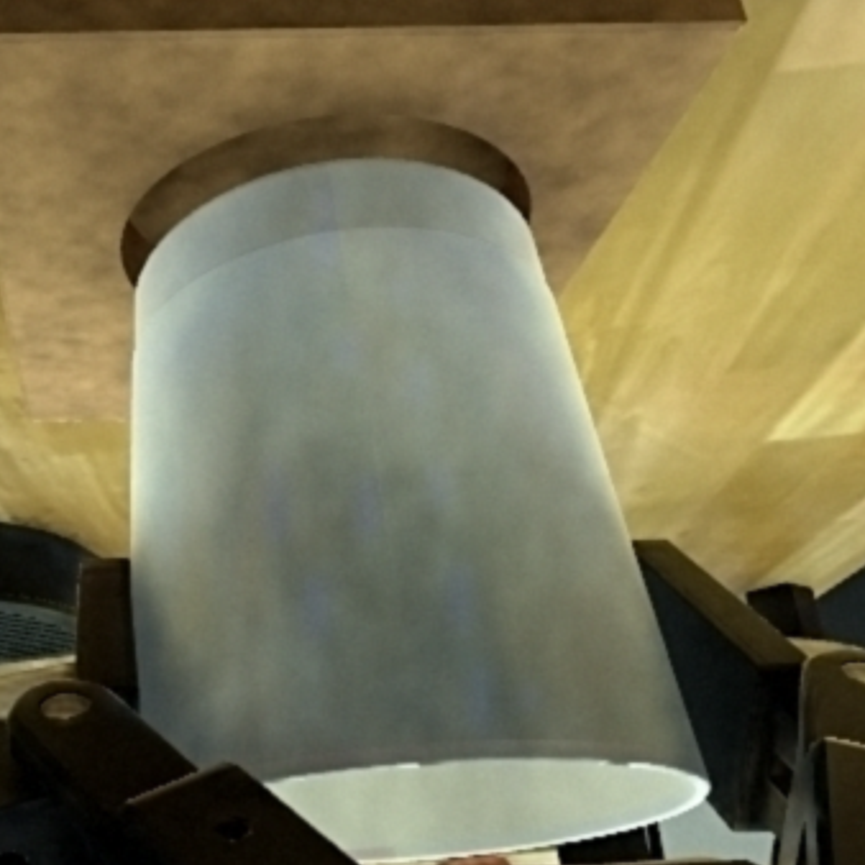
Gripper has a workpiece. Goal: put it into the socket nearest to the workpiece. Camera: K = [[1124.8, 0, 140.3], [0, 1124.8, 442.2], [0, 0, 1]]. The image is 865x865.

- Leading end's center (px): (329, 289)
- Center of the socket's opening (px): (321, 246)
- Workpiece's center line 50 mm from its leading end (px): (371, 576)
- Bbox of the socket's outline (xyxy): [120, 113, 531, 341]
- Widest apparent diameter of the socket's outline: 413 px
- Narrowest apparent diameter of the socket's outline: 221 px
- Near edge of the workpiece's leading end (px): (315, 157)
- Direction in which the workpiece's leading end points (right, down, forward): [-0.04, -0.88, 0.47]
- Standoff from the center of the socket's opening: 11.1 mm
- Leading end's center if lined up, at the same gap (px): (327, 303)
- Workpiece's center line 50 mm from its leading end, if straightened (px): (361, 586)
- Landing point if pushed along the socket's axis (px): (323, 231)
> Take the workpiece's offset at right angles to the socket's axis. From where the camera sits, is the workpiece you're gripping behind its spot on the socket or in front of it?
In front
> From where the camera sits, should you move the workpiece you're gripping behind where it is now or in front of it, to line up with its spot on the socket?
Behind
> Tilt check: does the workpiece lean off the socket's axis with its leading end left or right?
Left
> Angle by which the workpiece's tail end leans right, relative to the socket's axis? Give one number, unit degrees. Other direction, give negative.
1.7
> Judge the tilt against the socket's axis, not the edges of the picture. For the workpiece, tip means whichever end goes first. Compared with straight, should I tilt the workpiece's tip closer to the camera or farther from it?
Closer to the camera.
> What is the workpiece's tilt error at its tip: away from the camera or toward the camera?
The tip is off by 5.0° away from the camera.
